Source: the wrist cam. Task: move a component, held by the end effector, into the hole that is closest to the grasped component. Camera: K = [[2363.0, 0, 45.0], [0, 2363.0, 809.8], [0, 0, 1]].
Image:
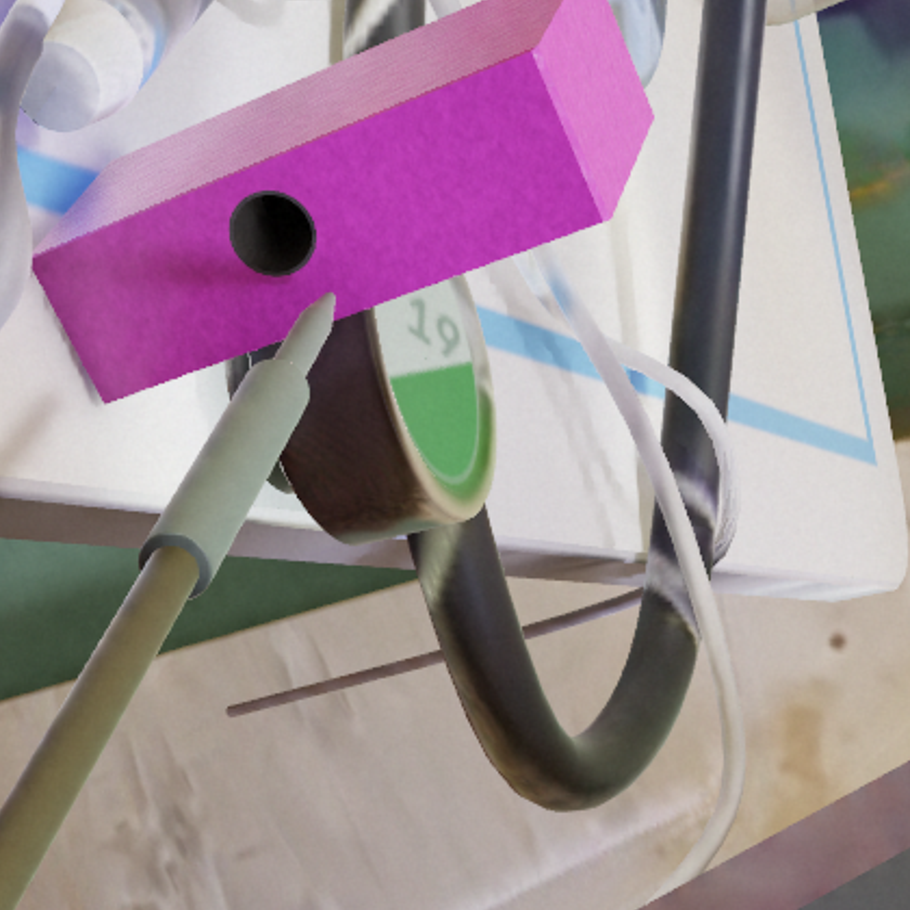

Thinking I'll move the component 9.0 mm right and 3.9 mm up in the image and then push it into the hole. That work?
Not yet. That move goes the wrong way. Tilt the component's back end 2.1° left and 3.1° down in the image, pivoting on its leading end. Shift the component 9.0 mm left and 3.9 mm up in the image. Then slide it straight in.
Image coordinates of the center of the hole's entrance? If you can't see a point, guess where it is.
(272, 233)
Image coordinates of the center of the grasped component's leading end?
(329, 297)
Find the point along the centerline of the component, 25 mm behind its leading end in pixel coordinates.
(281, 382)
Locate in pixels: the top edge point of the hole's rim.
(274, 195)
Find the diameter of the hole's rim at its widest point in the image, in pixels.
82
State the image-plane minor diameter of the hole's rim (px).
74
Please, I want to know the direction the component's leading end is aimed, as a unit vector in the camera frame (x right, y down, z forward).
[0.31, -0.54, 0.78]
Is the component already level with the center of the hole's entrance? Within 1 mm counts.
no
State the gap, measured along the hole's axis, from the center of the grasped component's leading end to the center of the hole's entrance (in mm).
6.3
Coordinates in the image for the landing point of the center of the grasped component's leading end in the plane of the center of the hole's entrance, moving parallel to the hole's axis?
(343, 275)
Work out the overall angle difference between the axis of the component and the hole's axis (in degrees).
3.8
